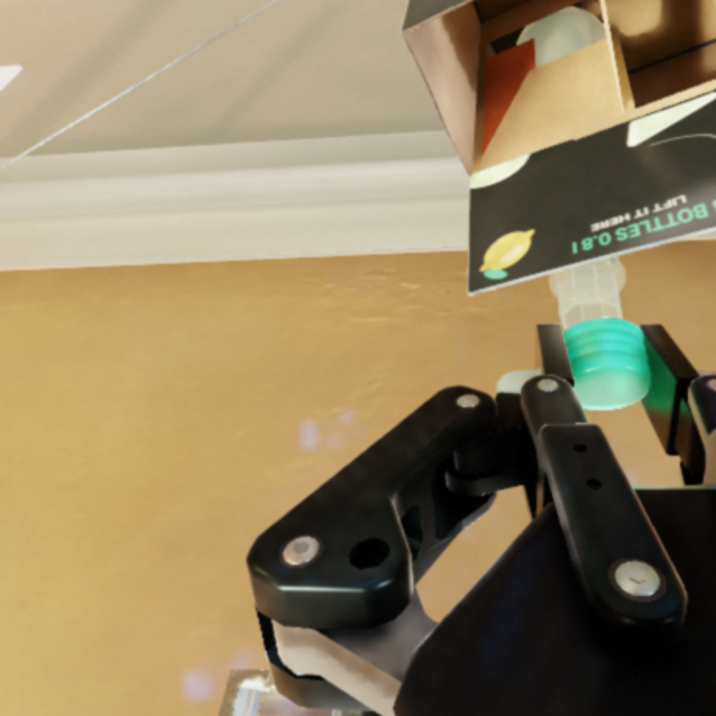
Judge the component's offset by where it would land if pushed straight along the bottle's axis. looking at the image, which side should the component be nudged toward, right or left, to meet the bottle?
left
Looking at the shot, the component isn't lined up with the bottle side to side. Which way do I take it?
Left
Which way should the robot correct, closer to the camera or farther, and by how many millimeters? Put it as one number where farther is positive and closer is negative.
+4.3 mm
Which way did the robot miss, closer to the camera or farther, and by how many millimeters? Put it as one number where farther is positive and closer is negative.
-4.3 mm
